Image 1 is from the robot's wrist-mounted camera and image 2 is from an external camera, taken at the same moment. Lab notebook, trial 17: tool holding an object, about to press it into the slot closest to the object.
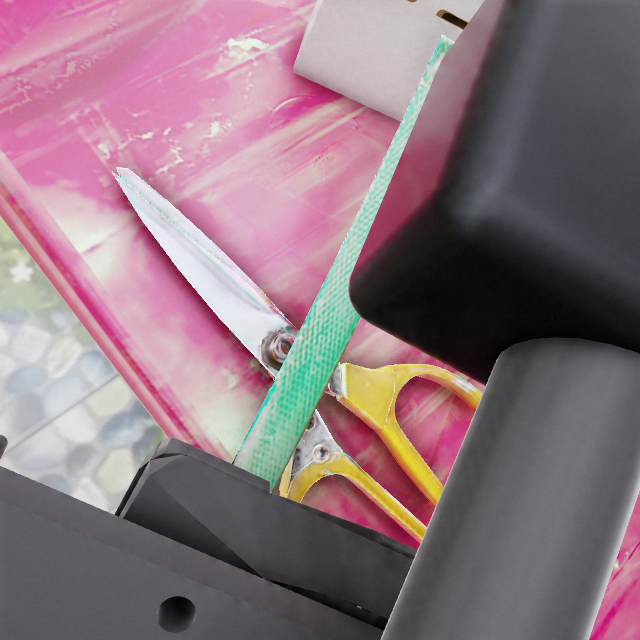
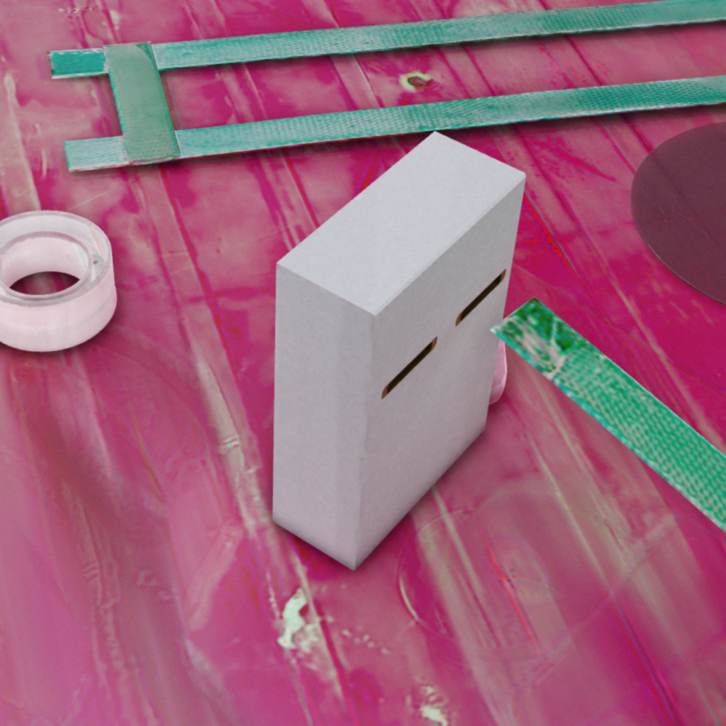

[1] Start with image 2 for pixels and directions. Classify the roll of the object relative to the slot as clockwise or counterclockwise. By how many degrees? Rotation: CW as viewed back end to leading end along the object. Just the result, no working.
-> counterclockwise, 3 degrees
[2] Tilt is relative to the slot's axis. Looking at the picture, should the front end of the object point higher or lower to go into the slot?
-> lower
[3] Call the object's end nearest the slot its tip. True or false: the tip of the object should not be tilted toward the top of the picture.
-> True
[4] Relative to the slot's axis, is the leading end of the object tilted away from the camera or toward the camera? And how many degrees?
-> toward, 2 degrees
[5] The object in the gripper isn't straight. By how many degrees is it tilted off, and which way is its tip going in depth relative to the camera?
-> 2°, tip toward the camera
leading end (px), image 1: [461, 47]
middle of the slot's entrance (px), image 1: [466, 26]
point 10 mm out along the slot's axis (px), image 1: [460, 51]
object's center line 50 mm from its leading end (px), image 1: [394, 182]
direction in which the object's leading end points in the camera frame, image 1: [0.44, -0.89, 0.08]
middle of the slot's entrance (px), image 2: [481, 297]
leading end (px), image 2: [512, 313]
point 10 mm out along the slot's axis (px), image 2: [517, 315]
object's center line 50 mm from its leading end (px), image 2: [675, 459]
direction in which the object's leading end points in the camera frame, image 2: [-0.69, -0.65, 0.31]
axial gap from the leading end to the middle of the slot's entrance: 8.7 mm
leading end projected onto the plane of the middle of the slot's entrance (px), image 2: [481, 297]
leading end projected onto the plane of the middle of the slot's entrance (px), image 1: [466, 26]
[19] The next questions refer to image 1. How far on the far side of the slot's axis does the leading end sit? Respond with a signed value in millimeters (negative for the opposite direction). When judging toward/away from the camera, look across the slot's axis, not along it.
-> 0.0
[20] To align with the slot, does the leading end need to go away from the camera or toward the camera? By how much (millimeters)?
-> 0.0 mm
